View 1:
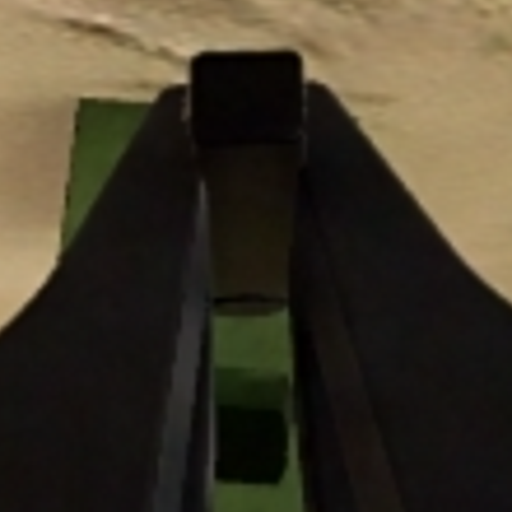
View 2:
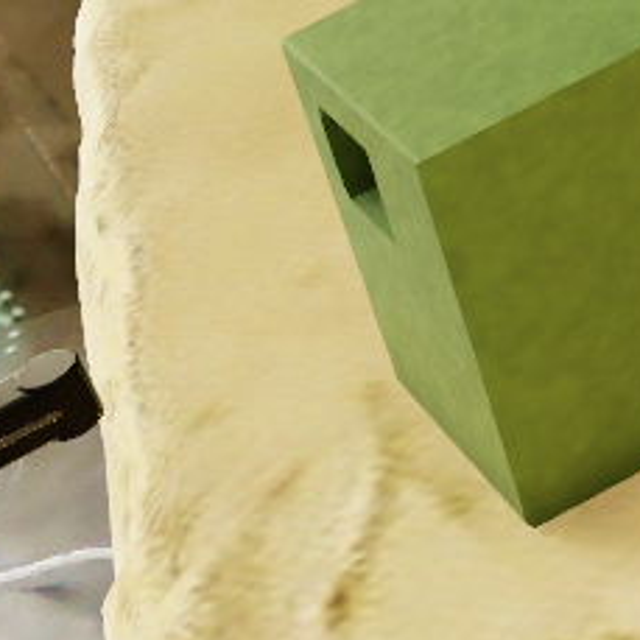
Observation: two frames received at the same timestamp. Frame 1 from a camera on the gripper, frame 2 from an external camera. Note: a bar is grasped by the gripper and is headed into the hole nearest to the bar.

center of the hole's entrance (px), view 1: (231, 423)
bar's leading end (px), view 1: (252, 279)
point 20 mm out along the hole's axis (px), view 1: (228, 392)
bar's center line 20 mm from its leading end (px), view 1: (250, 215)
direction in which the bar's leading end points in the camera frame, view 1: [0.02, 0.43, 0.90]
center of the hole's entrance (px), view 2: (356, 174)
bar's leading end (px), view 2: (90, 376)
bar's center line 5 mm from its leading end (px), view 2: (46, 400)
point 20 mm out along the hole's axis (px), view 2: (175, 267)
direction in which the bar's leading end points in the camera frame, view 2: [0.88, -0.48, 0.07]
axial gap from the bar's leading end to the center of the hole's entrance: 32 mm
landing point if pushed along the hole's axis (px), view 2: (370, 231)
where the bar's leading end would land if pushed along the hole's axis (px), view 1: (252, 347)
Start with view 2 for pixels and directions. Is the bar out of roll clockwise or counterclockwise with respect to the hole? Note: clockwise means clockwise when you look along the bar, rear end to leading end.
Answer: counterclockwise
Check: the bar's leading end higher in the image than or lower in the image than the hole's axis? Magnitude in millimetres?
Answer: 6 mm lower
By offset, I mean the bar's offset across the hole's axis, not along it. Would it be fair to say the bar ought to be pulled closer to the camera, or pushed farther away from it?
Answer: pulled
